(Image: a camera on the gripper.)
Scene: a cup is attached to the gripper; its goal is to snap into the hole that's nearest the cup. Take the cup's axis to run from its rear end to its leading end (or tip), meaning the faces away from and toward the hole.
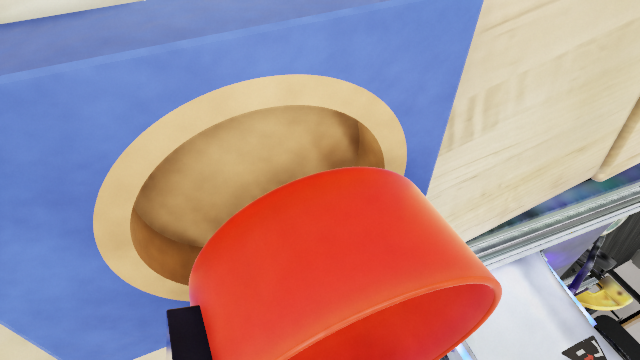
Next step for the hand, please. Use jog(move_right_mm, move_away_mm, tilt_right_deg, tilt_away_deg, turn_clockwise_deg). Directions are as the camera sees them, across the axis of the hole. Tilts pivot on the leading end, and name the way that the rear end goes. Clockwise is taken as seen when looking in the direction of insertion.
jog(-6.4, -11.3, 0, -1, 0)

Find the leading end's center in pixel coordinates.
(312, 252)

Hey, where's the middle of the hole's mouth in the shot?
(271, 213)

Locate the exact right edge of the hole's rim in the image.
(384, 164)

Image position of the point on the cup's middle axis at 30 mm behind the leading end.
(357, 350)

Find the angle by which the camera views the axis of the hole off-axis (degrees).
52°

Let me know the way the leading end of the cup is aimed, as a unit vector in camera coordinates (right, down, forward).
[-0.38, -0.68, 0.63]

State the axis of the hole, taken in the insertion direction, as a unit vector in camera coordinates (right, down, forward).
[-0.38, -0.67, 0.63]

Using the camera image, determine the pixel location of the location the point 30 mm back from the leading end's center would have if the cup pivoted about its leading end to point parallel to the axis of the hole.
(357, 350)

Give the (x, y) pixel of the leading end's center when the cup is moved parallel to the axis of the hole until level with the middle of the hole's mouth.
(300, 225)
